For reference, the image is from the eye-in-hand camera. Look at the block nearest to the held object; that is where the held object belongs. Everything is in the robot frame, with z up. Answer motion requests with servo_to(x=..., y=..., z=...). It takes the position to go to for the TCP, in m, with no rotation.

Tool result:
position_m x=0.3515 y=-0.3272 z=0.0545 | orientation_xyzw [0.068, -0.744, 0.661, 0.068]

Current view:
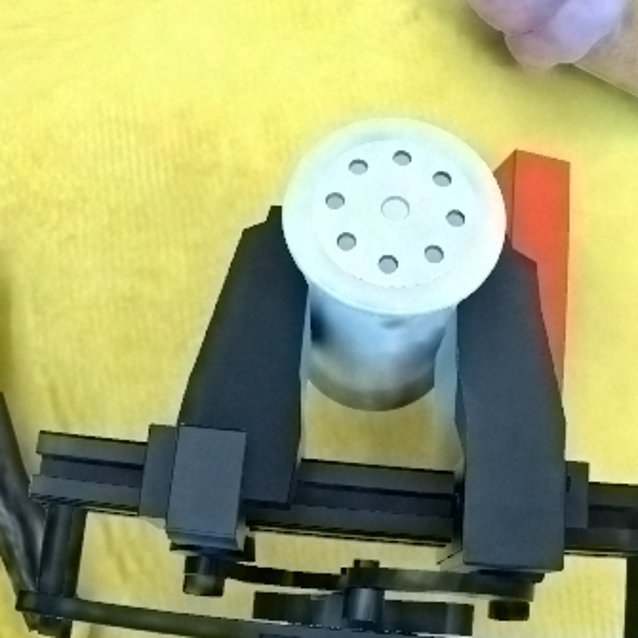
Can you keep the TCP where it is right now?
servo_to(x=0.3515, y=-0.3272, z=0.0545)
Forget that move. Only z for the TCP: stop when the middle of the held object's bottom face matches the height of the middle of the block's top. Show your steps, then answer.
Now at x=0.3515 y=-0.3272 z=0.0545
Move by x=0.0000 y=0.0000 z=-0.0033
x: 0.3515 + 0.0000 = 0.3515
y: -0.3272 + 0.0000 = -0.3272
z: 0.0545 - 0.0033 = 0.0512
=> servo_to(x=0.3515, y=-0.3272, z=0.0512)
